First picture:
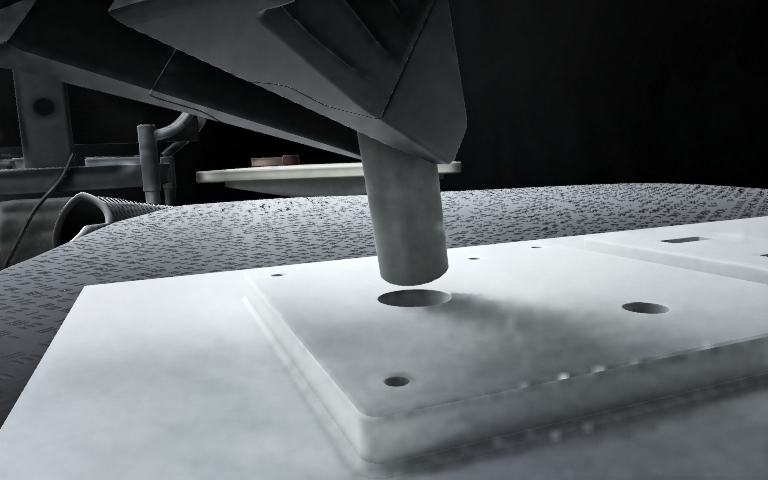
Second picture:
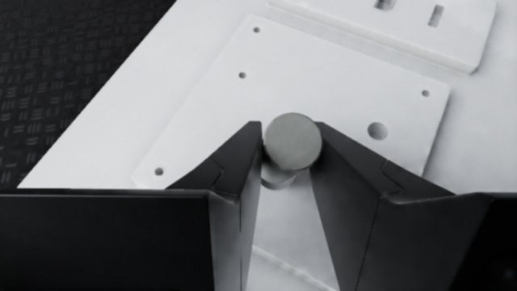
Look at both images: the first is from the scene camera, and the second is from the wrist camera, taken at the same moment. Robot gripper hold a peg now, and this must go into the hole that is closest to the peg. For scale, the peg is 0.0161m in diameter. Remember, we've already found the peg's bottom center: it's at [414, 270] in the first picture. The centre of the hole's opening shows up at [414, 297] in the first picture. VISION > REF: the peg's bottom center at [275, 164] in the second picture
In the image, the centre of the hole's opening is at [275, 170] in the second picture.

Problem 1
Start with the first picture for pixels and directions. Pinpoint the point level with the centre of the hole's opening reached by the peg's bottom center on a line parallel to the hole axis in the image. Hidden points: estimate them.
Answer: [415, 296]
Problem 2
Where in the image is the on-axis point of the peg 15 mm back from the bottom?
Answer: [406, 211]
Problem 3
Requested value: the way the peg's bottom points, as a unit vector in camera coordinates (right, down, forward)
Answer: [0.14, 0.91, 0.38]
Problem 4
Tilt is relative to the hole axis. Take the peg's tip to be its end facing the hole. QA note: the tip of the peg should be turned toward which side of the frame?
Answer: Left
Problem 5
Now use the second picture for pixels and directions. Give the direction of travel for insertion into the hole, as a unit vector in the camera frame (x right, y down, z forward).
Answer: [0.04, 0.42, 0.90]
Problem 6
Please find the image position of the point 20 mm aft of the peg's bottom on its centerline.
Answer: [281, 157]
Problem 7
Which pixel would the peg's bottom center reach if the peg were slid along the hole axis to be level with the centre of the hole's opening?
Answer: [275, 169]
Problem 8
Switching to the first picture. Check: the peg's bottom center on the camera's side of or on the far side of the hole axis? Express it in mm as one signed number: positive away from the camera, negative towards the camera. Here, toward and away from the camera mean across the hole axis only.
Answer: 1
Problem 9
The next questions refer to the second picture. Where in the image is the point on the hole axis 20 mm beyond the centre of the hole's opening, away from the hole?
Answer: [276, 151]
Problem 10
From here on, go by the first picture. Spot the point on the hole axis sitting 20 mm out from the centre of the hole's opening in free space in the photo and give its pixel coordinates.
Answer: [411, 212]
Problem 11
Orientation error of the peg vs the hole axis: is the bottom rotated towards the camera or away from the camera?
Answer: away
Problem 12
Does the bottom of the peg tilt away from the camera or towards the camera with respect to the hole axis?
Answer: away
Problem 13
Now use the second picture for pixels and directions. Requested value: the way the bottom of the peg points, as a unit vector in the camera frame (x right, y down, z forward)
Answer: [-0.05, 0.18, 0.98]
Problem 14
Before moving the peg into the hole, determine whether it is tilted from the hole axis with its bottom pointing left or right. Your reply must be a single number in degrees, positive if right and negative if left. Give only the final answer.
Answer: -5
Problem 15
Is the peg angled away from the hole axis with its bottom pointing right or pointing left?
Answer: left
